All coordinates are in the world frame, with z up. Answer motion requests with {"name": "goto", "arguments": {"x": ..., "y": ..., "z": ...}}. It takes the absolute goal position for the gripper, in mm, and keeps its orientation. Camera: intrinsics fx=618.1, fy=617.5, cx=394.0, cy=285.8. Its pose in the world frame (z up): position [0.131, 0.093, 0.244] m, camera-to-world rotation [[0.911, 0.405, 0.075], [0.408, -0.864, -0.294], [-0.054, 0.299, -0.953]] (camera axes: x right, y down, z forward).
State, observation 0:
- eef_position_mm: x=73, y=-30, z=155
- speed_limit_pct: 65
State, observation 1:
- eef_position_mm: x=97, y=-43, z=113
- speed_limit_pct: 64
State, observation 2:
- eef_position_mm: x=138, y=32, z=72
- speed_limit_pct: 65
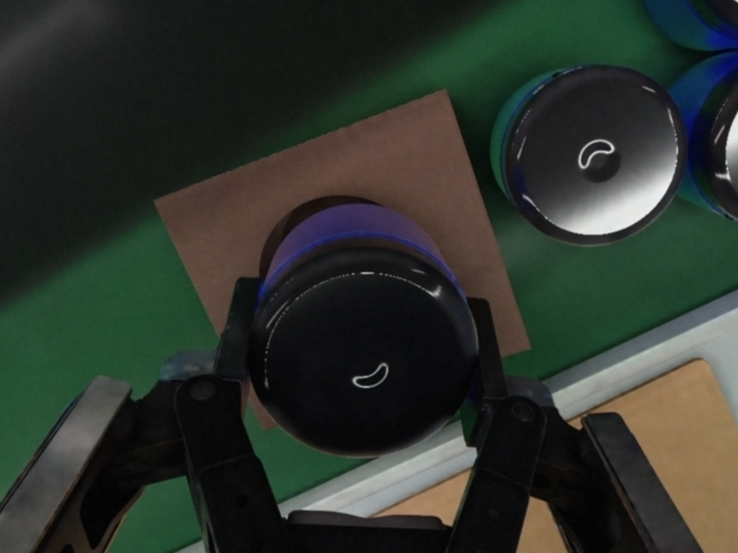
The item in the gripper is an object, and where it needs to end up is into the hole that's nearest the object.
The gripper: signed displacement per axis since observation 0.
x=65, y=62, z=-83

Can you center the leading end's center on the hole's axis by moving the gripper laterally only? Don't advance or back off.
{"name": "goto", "arguments": {"x": 132, "y": 29, "z": 72}}
